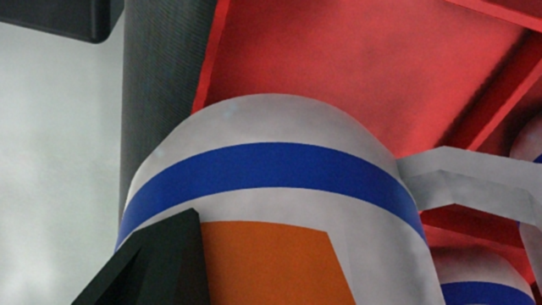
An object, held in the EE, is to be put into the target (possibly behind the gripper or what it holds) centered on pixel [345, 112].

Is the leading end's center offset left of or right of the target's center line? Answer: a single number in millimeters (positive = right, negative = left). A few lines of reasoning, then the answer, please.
Leading end at (269, 181), target at (345, 112)
Gap along the axis ≈ 33.7 mm
Pushed straight in, it lands at (278, 85)
Its miss has a component of 67.1 px left
Scale that way ≈ 3.73 px/mm
Offset = 67.1 / 3.73 = 18.0 mm
Final answer: -18.0
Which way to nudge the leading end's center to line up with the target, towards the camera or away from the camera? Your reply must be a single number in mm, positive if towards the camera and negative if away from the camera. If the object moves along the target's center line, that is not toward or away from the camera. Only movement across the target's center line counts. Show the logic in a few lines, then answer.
Leading end at (269, 181), target at (345, 112)
Gap along the axis ≈ 33.7 mm
Pushed straight in, it lands at (278, 85)
Its miss has a component of 26.9 px towards the camera
Scale that way ≈ 2.91 px/mm
Offset = 26.9 / 2.91 = 9.2 mm
Final answer: -9.2
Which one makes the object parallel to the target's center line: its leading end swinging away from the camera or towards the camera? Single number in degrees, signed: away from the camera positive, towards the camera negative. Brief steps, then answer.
If it were straight, the object would be seen about 49° from end-on
It's seen about 48° from end-on
Its rear end leans 49 - 48 = 1° towards the camera, so its leading end points away from the camera
Final answer: -1
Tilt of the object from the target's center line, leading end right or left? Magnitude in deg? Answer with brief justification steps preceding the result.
Leading end at (269, 181)
20 mm back along its center line: (271, 261)
If it were straight, that would be at (261, 262)
The difference has a component of 9.6 px right
At about 5.34 px/mm, that's 9.6 / 5.34 = 1.8 mm
Its rear end leans asin(1.8 / 20) = 5° that way, so its leading end points left
Final answer: 5 degrees left
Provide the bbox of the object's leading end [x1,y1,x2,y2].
[153, 90, 384, 246]
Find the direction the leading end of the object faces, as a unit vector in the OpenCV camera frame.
[-0.02, -0.71, 0.71]
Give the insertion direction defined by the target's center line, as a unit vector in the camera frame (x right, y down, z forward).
[0.07, -0.71, 0.70]
